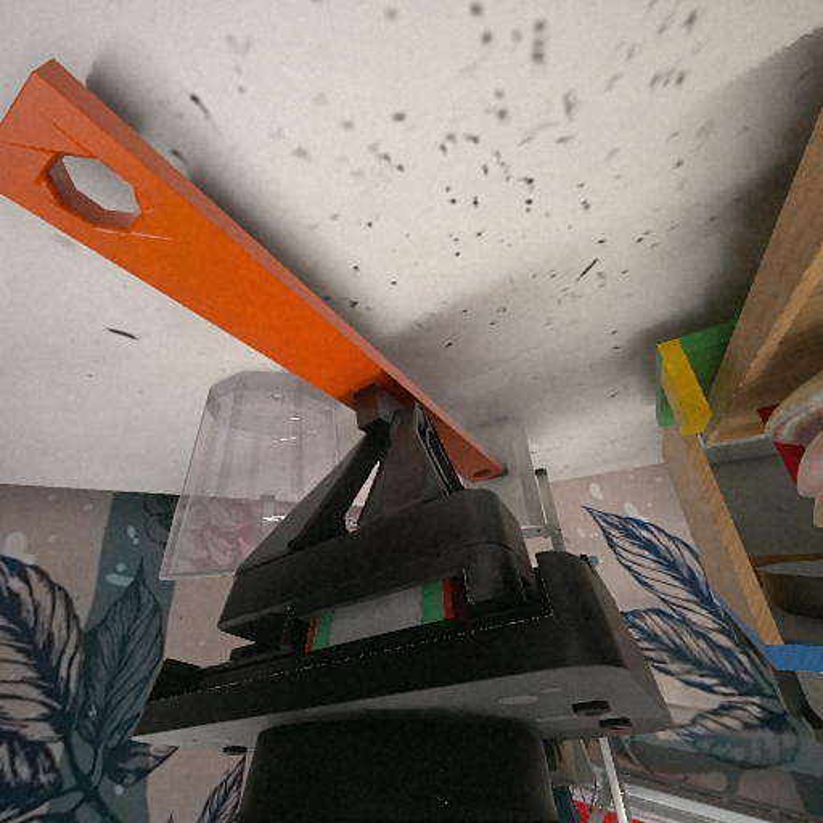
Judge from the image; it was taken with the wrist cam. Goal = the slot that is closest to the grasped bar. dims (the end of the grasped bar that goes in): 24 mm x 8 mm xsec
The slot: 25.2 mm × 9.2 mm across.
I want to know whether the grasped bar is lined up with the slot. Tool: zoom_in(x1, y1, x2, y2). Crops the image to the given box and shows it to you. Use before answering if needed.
zoom_in(360, 380, 530, 550)
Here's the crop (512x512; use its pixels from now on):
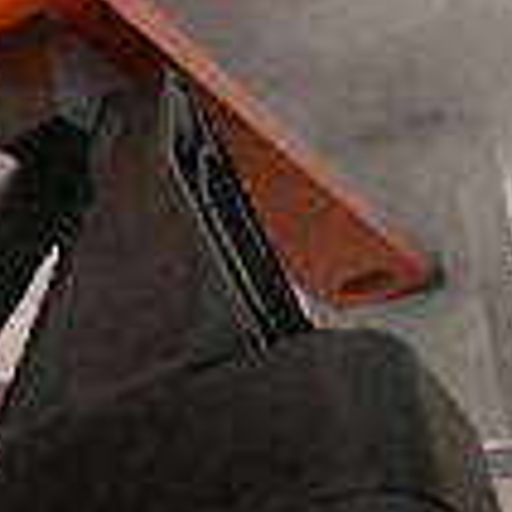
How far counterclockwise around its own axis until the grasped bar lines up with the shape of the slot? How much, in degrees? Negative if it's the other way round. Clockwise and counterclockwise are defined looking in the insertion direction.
-12
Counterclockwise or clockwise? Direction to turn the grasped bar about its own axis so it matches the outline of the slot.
Clockwise
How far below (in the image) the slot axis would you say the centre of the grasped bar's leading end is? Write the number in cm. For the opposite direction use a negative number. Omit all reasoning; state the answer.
0.1
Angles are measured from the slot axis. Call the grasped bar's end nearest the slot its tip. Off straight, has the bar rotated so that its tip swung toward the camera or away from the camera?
Away from the camera
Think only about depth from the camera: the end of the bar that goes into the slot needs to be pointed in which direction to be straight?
Toward the camera
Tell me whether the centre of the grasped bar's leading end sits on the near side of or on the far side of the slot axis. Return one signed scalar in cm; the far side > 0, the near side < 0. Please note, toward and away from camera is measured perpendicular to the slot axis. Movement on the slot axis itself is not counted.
-0.1
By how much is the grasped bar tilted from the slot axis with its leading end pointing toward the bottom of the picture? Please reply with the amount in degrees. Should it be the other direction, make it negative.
9
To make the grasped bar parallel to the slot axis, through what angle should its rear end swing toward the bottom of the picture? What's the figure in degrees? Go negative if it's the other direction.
9
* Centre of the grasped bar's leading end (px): (379, 281)
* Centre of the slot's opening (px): (396, 279)
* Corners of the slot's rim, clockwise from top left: (348, 271), (439, 250), (447, 288), (353, 307)
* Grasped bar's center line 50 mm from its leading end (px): (297, 220)
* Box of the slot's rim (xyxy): [348, 250, 447, 307]
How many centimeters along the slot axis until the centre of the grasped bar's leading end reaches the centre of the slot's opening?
Unclear from this far: roughly 0 to 2.5 cm. A closer look would settle it.
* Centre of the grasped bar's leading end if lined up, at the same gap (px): (377, 274)
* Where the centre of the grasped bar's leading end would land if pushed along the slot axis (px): (398, 285)
